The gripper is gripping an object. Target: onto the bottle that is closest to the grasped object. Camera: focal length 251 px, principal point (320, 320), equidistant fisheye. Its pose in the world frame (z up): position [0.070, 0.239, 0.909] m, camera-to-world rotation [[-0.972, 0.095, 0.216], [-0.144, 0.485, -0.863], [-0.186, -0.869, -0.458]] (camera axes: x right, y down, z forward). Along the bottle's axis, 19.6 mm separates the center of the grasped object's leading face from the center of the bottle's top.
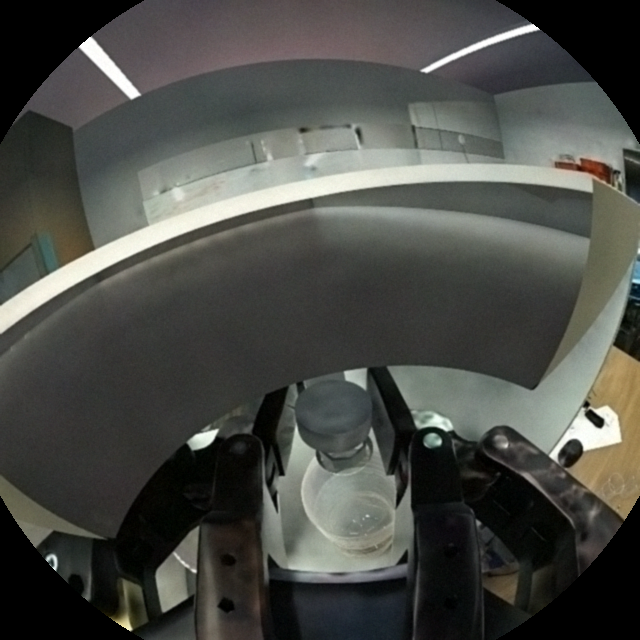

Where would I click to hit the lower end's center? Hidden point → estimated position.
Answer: (334, 423)
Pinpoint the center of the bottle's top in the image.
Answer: (341, 440)
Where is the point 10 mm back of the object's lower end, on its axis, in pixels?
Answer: (333, 405)
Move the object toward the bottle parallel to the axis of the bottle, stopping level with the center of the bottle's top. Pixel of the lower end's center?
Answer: (340, 450)
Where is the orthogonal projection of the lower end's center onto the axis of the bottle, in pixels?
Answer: (335, 413)
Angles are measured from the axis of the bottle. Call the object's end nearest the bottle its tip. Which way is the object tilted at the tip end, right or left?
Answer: Left
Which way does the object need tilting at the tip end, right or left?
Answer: Right
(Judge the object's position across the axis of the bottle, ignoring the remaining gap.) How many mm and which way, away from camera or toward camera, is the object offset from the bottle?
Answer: 5.1 mm toward the camera.
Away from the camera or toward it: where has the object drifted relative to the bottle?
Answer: Toward it
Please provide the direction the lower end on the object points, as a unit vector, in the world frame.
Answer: [0.10, 0.04, -0.99]
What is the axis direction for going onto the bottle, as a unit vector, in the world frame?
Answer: [0.00, 0.00, -1.00]
